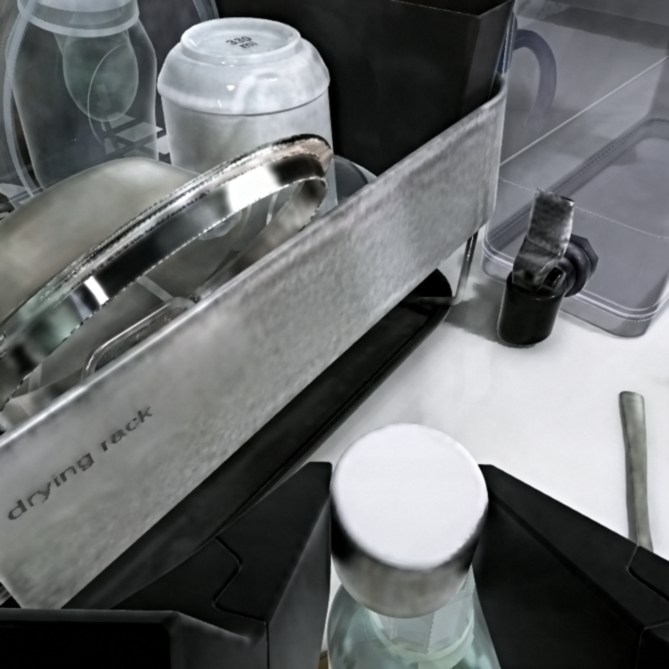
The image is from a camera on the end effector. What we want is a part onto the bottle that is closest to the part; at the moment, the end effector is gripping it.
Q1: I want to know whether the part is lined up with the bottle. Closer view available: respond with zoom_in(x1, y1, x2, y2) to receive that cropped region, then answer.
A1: zoom_in(250, 330, 570, 650)
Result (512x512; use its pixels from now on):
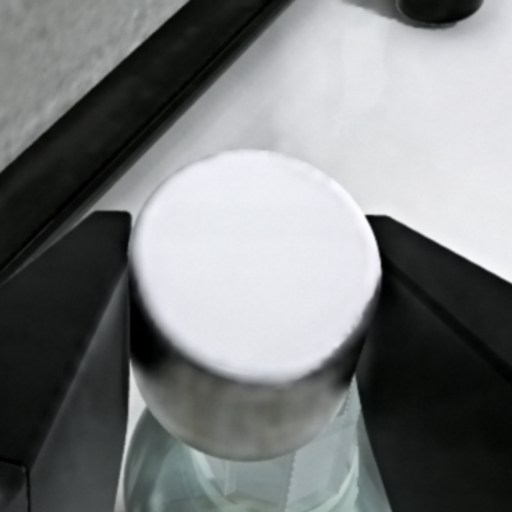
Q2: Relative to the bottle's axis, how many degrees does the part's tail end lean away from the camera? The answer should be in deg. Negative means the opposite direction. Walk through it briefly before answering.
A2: Lower end at (240, 347)
20 mm back along its center line: (253, 258)
If it were straight, that would be at (250, 233)
The difference has a component of 23.5 px closer to the camera
At about 9.35 px/mm, that's 23.5 / 9.35 = 2.5 mm
Its tail end leans asin(2.5 / 20) = 7° that way, so its lower end points farther from the camera
=> -7
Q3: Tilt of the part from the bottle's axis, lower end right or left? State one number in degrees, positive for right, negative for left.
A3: -2
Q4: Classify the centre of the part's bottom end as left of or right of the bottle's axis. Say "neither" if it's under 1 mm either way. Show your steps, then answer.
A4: Lower end at (240, 347), bottle at (286, 365)
Gap along the axis ≈ 3.6 mm
Pushed straight on, it lands at (238, 364)
Its miss has a component of 47.4 px left
Scale that way ≈ 9.55 px/mm
Offset = 47.4 / 9.55 = 5.0 mm
=> left
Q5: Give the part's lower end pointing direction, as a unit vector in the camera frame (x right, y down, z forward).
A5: [0.02, 0.65, 0.76]
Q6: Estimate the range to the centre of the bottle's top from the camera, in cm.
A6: 11.5 cm
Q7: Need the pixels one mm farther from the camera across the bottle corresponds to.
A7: 8.7
